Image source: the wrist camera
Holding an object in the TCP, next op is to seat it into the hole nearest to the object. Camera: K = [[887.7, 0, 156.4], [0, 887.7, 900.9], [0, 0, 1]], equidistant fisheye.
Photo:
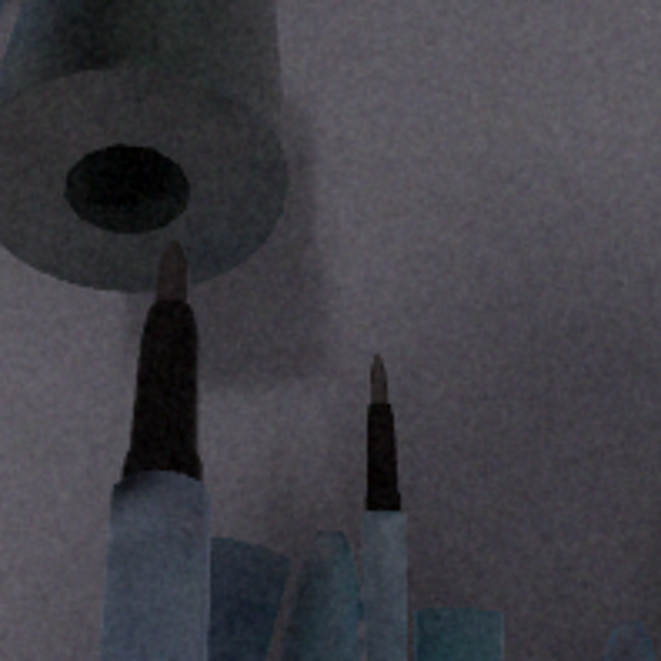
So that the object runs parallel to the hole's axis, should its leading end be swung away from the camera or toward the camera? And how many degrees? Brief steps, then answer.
If it were straight, the object would be seen about 41° from end-on
It's seen about 42° from end-on
Its tail end leans 42 - 41 = 1° away from the camera, so its leading end points toward the camera
Answer: 1° away

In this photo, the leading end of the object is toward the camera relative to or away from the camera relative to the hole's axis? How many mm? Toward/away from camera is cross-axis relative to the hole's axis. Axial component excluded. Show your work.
Leading end at [174, 242], hole at [127, 191]
Gap along the axis ≈ 8.3 mm
Pushed straight in, it lands at [179, 173]
Its miss has a component of 22.1 px toward the camera
Scale that way ≈ 10.03 px/mm
Offset = 22.1 / 10.03 = 2.2 mm
Answer: 2.2 mm toward

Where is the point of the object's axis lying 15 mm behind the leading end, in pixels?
[165, 411]

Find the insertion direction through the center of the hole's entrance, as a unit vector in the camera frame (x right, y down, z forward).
[0.05, -0.99, 0.11]

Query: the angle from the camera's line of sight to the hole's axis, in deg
38

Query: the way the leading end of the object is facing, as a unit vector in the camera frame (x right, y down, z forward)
[0.05, -0.99, 0.10]

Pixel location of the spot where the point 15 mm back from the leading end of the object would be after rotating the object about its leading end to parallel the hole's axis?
[164, 410]

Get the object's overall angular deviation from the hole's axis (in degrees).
1
